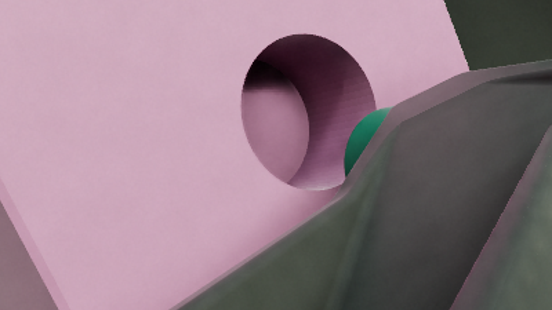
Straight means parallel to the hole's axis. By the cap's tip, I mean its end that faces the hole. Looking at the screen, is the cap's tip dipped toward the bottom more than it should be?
No
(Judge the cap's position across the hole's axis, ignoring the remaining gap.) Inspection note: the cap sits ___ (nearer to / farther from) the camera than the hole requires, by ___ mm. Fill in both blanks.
Farther from, 10.2 mm
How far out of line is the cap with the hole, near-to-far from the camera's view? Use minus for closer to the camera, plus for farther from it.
+10.2 mm
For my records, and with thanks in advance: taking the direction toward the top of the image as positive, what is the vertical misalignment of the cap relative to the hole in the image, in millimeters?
-9.5 mm
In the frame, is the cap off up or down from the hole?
down
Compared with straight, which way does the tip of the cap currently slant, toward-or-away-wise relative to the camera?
Away from the camera
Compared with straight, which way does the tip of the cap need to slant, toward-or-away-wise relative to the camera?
Toward the camera
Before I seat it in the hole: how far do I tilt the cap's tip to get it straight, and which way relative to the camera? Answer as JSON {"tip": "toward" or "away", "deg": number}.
{"tip": "toward", "deg": 6}
